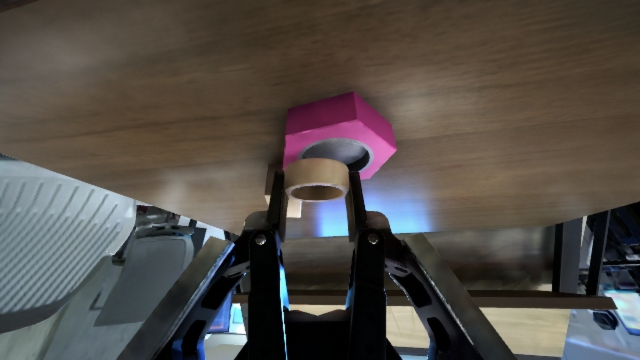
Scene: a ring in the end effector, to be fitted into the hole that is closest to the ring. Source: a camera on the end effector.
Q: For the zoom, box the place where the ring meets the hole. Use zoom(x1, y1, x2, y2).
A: zoom(260, 90, 430, 260)
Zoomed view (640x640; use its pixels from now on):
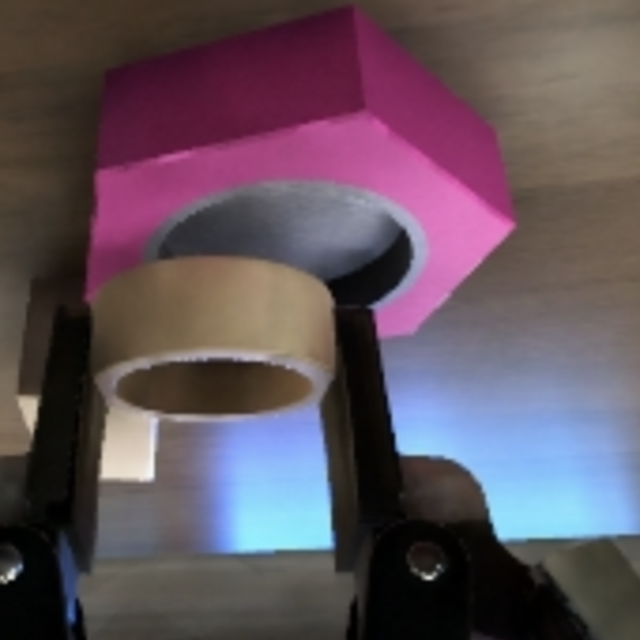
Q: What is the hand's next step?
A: Tilt the ring's back end 6° closer to the camera, pivoting on its leading end. Shift the ring 12.2 mm right and 2.9 mm closer to the camera. Then guide it straight in.
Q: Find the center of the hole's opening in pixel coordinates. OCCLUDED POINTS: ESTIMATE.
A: x=283, y=268
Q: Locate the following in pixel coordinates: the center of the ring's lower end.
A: x=212, y=307
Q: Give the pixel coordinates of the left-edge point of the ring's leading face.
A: x=93, y=311
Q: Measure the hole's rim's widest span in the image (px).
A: 257 px
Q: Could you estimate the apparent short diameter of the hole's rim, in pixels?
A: 136 px
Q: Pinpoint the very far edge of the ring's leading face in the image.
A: x=218, y=347
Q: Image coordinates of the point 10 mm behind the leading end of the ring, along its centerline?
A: x=213, y=363
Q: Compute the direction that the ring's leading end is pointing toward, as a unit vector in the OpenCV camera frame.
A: [-0.02, -0.94, 0.35]
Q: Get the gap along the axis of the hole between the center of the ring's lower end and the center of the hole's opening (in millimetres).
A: 5.6 mm
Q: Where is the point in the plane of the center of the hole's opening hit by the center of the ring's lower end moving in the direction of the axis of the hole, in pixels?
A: x=212, y=279
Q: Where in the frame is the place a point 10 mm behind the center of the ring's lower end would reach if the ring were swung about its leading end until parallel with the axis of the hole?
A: x=212, y=360
